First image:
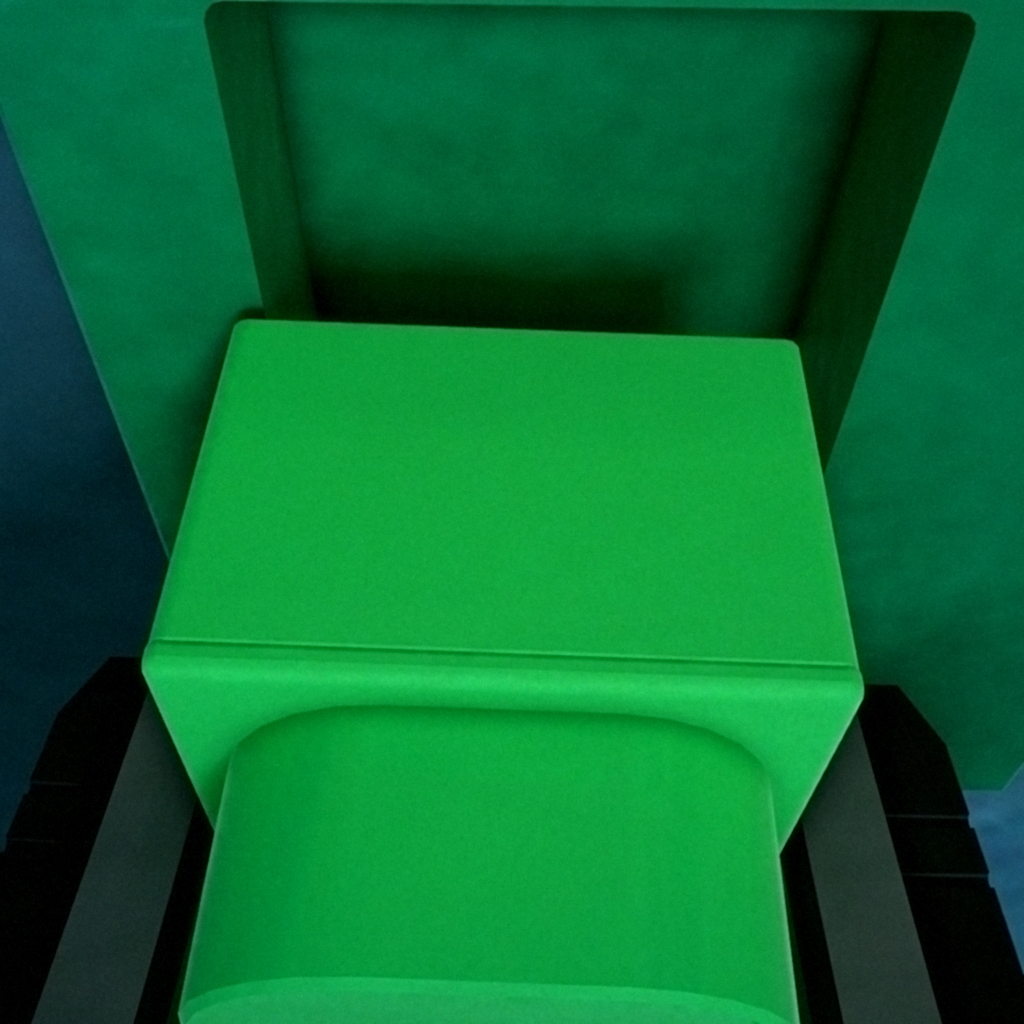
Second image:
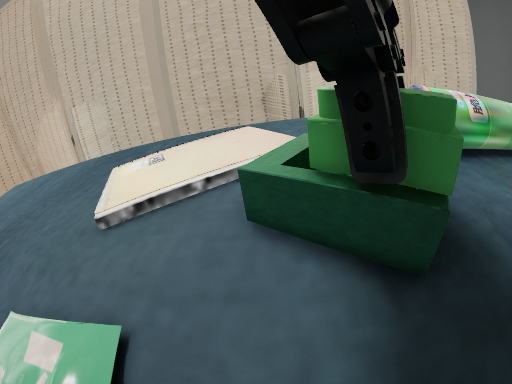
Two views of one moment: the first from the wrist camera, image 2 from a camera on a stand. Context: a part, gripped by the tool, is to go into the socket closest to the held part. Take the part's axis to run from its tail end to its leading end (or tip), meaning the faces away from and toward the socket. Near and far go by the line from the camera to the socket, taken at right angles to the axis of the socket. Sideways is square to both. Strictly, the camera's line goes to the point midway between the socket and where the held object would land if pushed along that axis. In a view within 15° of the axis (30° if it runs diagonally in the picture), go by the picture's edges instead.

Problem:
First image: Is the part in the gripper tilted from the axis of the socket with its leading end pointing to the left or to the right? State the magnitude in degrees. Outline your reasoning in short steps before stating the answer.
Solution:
Leading end at (505,635)
20 mm back along its center line: (495,888)
If it were straight, that would be at (502,888)
The difference has a component of 6.3 px to the left
At about 14.95 px/mm, that's 6.3 / 14.95 = 0.4 mm
Its tail end leans asin(0.4 / 20) = 1° that way, so its leading end points to the right
Final answer: right, 1°
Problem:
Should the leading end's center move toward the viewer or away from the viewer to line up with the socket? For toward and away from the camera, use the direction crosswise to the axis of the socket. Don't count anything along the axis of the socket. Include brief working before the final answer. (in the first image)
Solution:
The first image: leading end at (505,635), socket at (559,487)
The second image: leading end at (384,165), socket at (354,161)
Let g be the gap along the axis, d the offset away from the first image's camera, and s the offset to the right in the first image
s ≈ -3.9 mm
In the first image it looks 11.4 mm out along the axis: 0.76 g + 0.65 d + 0.02 s = 11.4
In the second image it looks 14.4 mm across the axis (right is positive): 0.97 d + 0.23 s = 14.4
Solving: g = 1.6 mm, d = 15.8 mm
Final answer: toward
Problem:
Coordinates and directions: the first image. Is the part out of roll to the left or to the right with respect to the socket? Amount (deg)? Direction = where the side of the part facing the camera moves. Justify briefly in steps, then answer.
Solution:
Across its leading end, its midline runs from (300,627) to (710,643)
Matched to the socket, that would run from (301,629) to (711,641)
So it's rolled about 1° to the right
Final answer: right, 1°
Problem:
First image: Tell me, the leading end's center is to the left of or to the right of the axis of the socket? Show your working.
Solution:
Leading end at (505,635), socket at (559,487)
Gap along the axis ≈ 1.7 mm
Pushed straight in, it lands at (506,617)
Its miss has a component of 53.3 px to the left
Scale that way ≈ 13.62 px/mm
Offset = 53.3 / 13.62 = 3.9 mm
Final answer: left
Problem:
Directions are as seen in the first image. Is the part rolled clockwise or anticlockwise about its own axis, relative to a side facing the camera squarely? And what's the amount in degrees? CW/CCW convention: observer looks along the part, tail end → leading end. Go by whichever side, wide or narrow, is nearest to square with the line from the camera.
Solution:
0°
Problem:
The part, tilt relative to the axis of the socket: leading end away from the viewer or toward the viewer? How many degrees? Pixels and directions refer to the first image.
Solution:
0°
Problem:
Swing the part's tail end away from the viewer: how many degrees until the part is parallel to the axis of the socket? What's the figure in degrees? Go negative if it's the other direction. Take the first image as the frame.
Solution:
0
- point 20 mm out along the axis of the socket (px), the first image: (565,756)
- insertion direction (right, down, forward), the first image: [0.01, -0.78, 0.63]
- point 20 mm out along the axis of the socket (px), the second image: (354,122)
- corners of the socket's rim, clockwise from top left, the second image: (280,164), (310,145), (420,160), (419,189)
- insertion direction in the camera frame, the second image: [0.14, 0.88, 0.46]
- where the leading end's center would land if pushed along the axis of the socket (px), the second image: (383,169)
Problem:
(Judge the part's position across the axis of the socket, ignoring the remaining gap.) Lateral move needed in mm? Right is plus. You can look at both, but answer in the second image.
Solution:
-14.9 mm
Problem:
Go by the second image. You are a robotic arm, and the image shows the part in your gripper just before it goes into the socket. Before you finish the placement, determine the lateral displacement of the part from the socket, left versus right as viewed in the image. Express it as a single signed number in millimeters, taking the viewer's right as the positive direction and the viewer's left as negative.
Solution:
+14.9 mm
